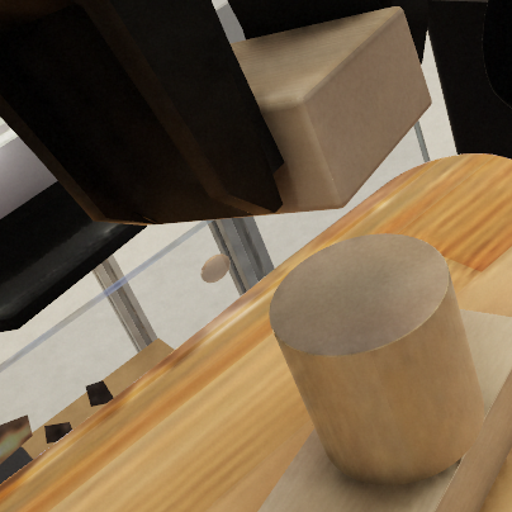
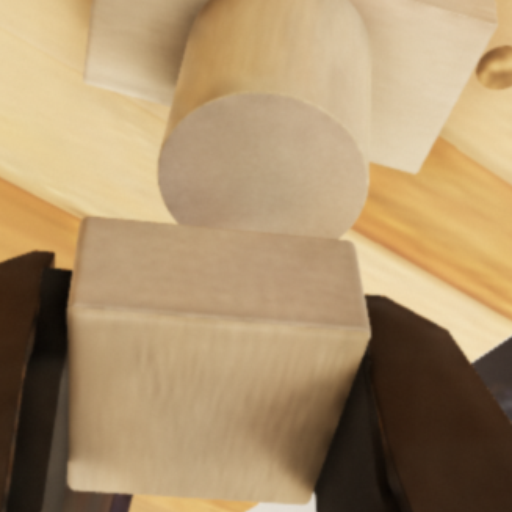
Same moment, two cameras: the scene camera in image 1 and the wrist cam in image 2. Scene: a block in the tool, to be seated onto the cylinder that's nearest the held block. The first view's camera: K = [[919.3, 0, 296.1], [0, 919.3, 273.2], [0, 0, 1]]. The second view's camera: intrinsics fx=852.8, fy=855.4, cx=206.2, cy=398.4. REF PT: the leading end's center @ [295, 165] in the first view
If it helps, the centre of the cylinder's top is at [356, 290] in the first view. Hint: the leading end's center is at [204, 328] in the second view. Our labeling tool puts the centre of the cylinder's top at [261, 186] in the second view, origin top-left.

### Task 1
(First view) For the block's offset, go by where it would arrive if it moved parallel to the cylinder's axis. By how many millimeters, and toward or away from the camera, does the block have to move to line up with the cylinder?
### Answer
4 mm away from the camera.
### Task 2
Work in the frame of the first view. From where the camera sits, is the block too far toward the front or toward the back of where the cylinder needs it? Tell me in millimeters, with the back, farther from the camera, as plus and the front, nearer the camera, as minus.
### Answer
-4 mm
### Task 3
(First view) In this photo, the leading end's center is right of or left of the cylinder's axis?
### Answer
left
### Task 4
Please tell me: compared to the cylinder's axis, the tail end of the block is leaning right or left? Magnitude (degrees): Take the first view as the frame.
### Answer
1° left
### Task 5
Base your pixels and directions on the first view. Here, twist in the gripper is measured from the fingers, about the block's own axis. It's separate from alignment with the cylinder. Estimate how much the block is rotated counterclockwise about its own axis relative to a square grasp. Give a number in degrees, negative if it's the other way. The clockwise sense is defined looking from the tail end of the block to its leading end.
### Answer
0
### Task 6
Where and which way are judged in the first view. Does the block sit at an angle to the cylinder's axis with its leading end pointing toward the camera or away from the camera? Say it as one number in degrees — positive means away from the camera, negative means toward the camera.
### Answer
-9
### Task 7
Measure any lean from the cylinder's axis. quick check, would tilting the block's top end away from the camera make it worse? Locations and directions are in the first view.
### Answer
yes
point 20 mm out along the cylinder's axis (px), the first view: [320, 186]
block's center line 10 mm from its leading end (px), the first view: [270, 98]
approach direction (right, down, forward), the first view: [0.30, 0.76, 0.57]
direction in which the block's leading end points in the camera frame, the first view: [0.34, 0.83, 0.44]
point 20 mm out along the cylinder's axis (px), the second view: [246, 291]
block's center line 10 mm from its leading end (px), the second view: [204, 390]
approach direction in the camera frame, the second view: [0.13, -0.80, 0.59]
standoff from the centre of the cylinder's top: 27 mm
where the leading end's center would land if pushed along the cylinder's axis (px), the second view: [228, 182]
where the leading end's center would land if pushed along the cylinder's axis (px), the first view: [348, 309]
